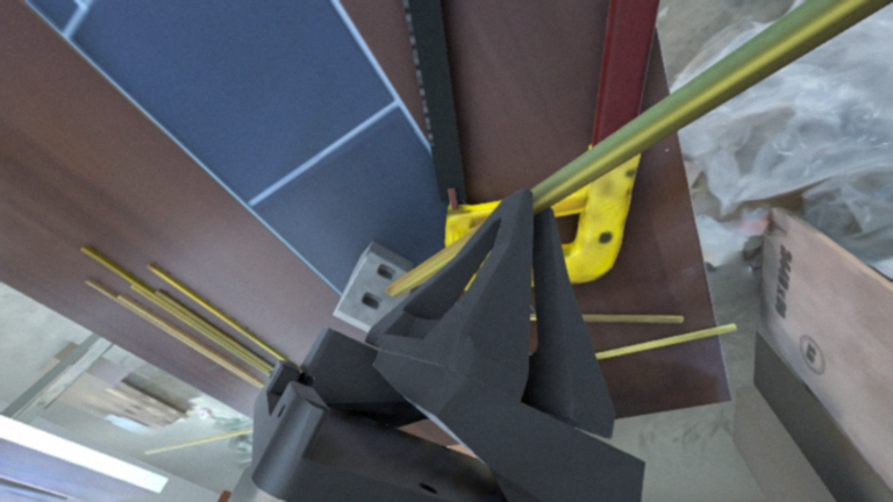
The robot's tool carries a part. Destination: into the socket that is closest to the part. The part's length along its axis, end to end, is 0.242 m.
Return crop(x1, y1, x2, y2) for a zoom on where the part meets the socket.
crop(360, 240, 480, 360)
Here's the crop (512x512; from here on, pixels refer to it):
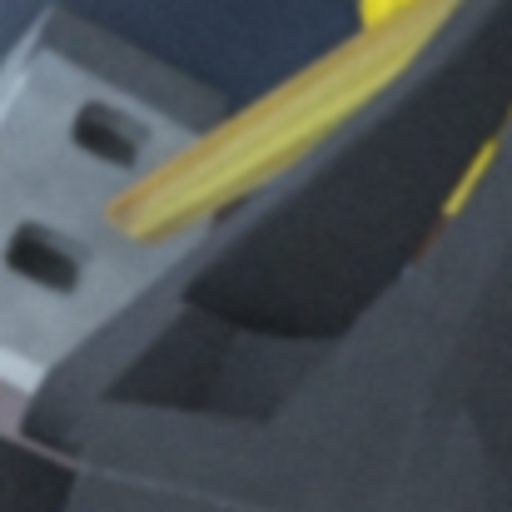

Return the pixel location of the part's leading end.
(134, 222)

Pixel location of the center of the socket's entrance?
(50, 257)

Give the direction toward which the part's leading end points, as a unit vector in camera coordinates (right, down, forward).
[-0.57, 0.38, 0.73]

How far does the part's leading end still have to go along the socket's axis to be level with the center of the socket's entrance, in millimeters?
Can't tell exactly from this far: about 19 to 45 mm. A closer look would settle it.

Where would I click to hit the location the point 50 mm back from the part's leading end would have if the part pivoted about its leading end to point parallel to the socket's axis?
(255, 130)

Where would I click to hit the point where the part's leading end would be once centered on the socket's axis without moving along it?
(105, 211)

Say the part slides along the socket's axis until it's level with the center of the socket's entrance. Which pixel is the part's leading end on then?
(76, 266)

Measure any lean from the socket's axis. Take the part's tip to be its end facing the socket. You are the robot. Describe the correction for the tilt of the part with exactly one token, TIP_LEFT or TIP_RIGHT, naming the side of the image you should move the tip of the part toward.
TIP_RIGHT

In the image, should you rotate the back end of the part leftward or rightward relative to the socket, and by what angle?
Leftward, 8°

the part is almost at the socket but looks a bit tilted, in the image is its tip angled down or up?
its tip is angled down.

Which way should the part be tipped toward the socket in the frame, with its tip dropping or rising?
rising

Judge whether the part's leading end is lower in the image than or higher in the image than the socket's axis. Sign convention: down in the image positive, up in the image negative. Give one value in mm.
1.1
